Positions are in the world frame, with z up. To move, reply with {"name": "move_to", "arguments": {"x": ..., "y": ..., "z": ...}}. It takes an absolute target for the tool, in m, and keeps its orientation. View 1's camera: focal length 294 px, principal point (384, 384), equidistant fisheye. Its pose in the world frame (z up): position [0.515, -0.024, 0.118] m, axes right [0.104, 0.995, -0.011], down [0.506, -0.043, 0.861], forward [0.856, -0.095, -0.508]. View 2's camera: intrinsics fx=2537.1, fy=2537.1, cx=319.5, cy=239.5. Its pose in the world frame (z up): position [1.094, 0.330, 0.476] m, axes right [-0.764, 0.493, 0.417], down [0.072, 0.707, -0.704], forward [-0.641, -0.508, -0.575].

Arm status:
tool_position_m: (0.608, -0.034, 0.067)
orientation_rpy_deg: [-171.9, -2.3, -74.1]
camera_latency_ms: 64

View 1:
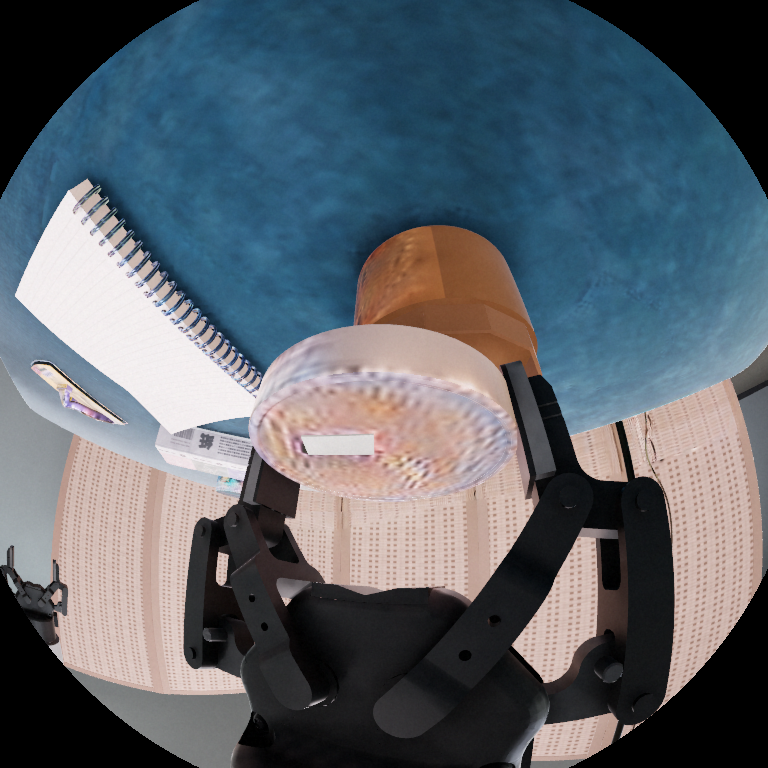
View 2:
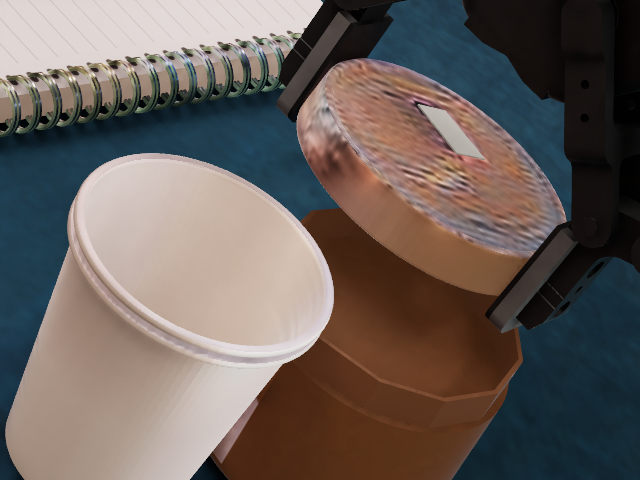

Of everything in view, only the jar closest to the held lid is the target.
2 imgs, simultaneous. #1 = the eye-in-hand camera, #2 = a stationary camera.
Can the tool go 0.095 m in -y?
{"name": "move_to", "arguments": {"x": 0.608, "y": -0.129, "z": 0.067}}
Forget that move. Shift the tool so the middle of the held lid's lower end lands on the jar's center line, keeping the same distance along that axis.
{"name": "move_to", "arguments": {"x": 0.621, "y": -0.010, "z": 0.067}}
